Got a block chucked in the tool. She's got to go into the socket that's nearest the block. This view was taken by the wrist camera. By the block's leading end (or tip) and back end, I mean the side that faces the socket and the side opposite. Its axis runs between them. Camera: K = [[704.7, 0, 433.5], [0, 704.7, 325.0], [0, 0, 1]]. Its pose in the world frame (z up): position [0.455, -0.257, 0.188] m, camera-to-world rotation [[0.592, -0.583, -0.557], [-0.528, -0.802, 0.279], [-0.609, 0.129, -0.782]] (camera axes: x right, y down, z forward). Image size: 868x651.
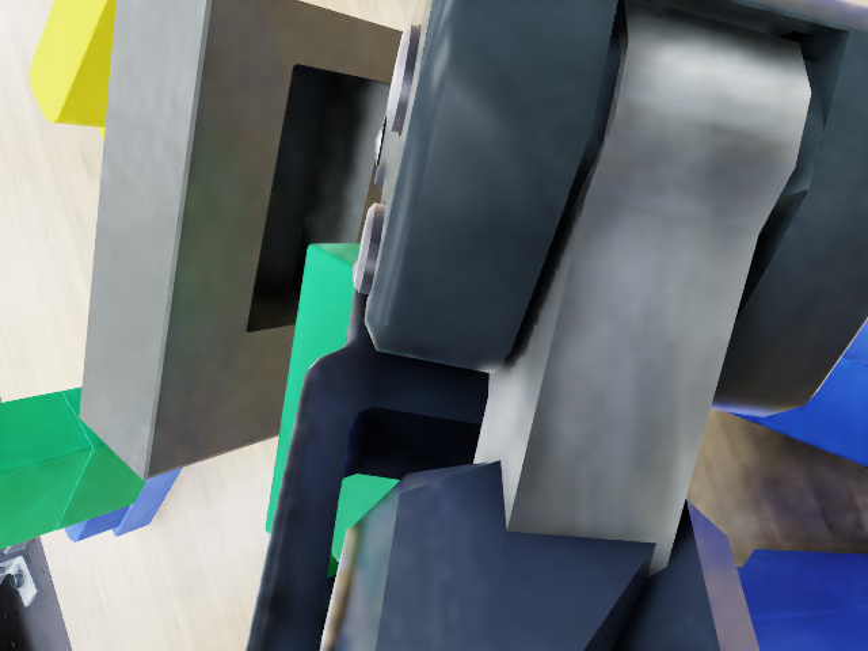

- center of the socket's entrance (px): [319, 207]
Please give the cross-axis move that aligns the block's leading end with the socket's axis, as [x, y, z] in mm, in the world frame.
[23.7, 13.4, -17.8]
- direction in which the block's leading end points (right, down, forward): [-0.69, -0.36, 0.63]
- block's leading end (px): [346, 386]
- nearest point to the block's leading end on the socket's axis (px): [430, 261]
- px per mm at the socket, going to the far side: 2.9
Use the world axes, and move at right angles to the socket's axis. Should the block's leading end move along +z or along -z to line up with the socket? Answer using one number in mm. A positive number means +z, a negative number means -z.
-17.8
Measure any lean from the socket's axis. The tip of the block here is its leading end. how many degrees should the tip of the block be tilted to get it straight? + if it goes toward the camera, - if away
+8°
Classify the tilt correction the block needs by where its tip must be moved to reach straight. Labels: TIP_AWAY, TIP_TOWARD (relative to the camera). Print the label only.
TIP_TOWARD
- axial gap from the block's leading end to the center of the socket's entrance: 36.3 mm
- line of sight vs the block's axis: 48°
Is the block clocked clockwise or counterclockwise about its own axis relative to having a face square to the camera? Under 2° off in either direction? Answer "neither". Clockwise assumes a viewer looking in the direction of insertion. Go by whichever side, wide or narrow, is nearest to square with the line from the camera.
counterclockwise
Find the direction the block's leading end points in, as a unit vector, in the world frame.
[-0.55, 0.83, -0.11]
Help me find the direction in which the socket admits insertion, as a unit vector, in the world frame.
[-0.49, 0.87, 0.00]
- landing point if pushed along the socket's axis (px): [242, 316]
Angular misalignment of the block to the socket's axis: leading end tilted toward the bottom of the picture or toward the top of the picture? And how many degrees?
down, 1°
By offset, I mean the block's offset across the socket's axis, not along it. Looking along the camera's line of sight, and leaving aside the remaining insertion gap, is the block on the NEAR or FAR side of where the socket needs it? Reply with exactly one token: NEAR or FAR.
NEAR
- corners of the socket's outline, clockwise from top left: [293, 63], [392, 83], [339, 316], [245, 333]
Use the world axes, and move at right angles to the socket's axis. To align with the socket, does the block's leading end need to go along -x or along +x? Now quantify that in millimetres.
+x, 23.7 mm
